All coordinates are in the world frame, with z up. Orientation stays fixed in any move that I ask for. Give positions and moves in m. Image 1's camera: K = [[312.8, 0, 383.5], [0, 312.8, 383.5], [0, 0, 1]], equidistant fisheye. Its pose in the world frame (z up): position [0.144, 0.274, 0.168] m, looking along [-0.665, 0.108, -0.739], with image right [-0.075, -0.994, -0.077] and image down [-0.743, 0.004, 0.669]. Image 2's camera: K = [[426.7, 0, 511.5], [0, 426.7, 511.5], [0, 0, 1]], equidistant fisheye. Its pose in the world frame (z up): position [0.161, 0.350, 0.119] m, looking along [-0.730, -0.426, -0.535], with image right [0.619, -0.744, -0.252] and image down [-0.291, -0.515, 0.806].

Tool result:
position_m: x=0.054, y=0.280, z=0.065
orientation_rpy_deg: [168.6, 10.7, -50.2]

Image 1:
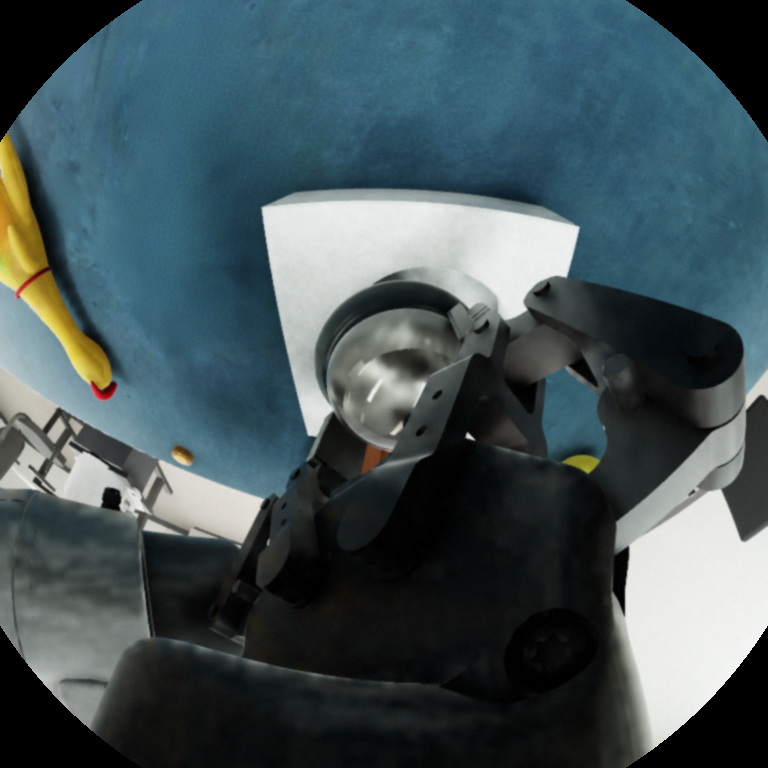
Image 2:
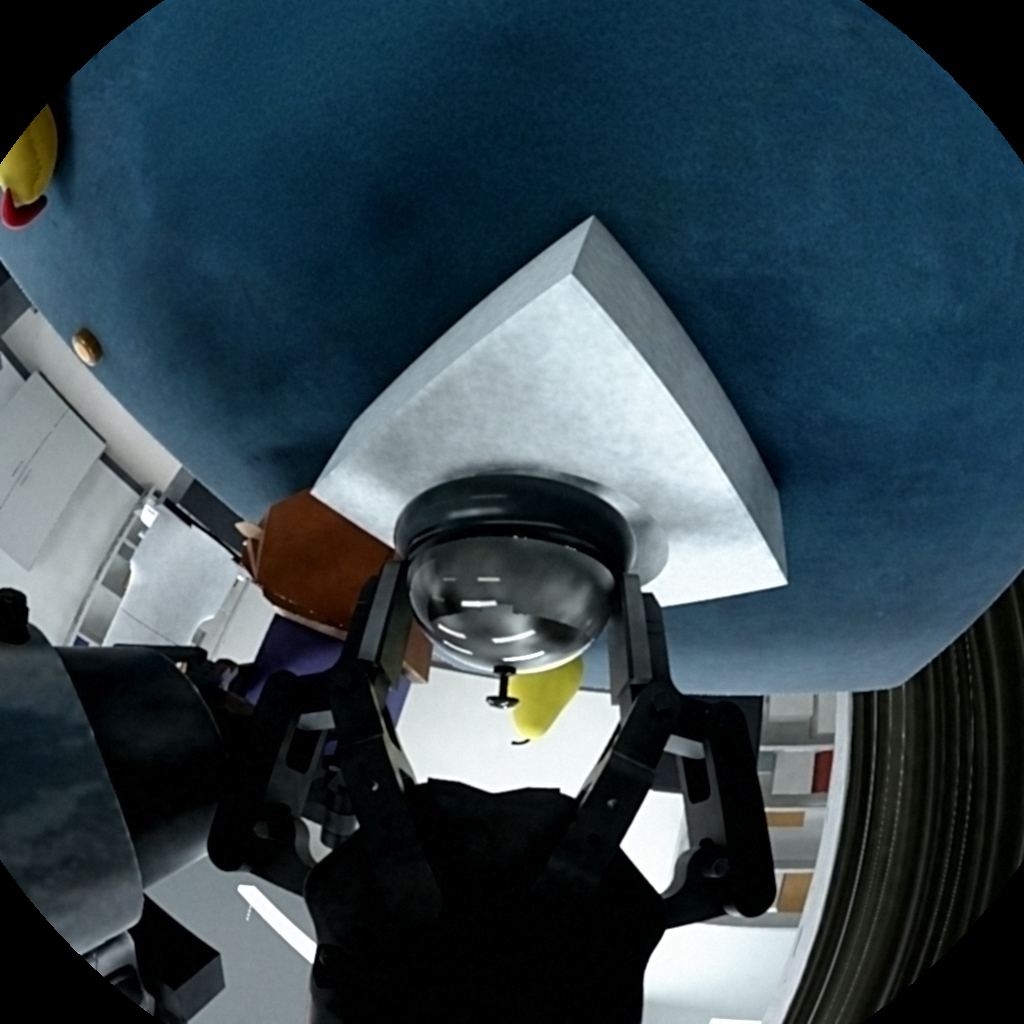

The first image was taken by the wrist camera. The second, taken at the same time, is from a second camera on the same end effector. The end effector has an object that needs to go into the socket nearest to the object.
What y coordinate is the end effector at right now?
0.280
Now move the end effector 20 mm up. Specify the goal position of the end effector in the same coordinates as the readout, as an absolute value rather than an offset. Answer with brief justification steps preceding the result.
Now at x=0.054, y=0.280, z=0.065
Move by x=0.000, y=0.000, z=0.020
x: 0.054 + 0.000 = 0.054
y: 0.280 + 0.000 = 0.280
z: 0.065 + 0.020 = 0.085
So: x=0.054, y=0.280, z=0.085
